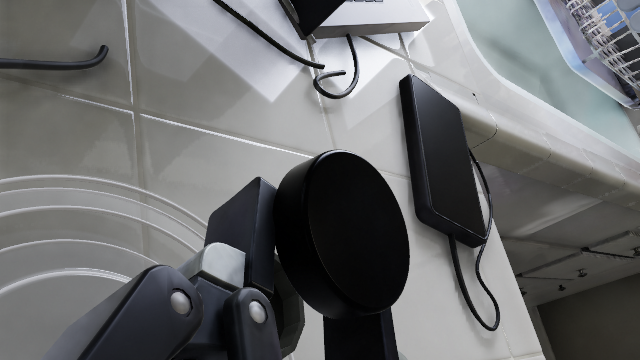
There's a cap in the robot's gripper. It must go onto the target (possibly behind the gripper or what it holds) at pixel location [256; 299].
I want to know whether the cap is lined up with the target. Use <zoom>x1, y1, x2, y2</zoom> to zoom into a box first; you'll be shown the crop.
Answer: <zoom>120, 20, 460, 360</zoom>
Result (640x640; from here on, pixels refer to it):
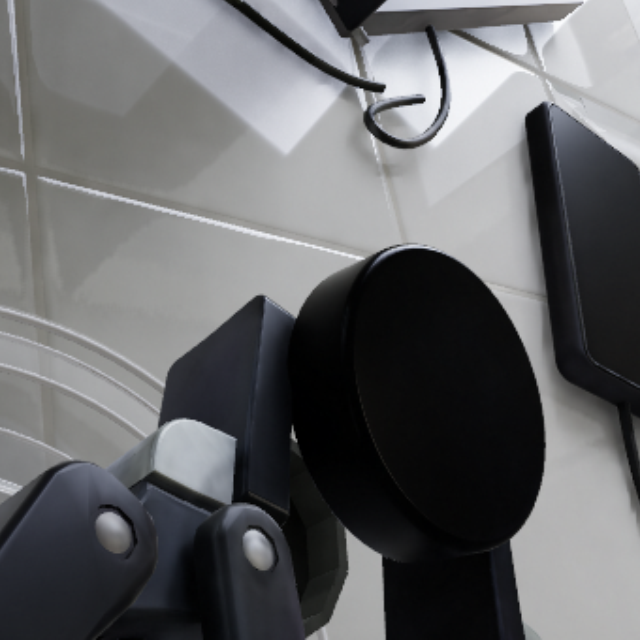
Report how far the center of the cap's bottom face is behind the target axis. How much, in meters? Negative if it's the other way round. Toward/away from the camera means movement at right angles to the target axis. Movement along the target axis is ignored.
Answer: 0.0084
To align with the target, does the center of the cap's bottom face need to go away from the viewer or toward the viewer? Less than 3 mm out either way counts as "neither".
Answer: toward
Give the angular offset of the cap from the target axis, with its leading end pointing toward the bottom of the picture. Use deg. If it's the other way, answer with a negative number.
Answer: -8.3
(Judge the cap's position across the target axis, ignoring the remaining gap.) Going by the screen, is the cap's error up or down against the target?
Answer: The error is up on the screen.
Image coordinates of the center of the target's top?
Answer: (256, 526)
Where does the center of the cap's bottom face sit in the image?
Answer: (396, 410)
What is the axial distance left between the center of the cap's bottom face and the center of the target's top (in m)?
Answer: 0.0307 m
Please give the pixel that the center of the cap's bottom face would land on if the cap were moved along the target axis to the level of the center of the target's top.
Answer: (275, 477)
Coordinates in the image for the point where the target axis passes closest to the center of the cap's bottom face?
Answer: (381, 461)
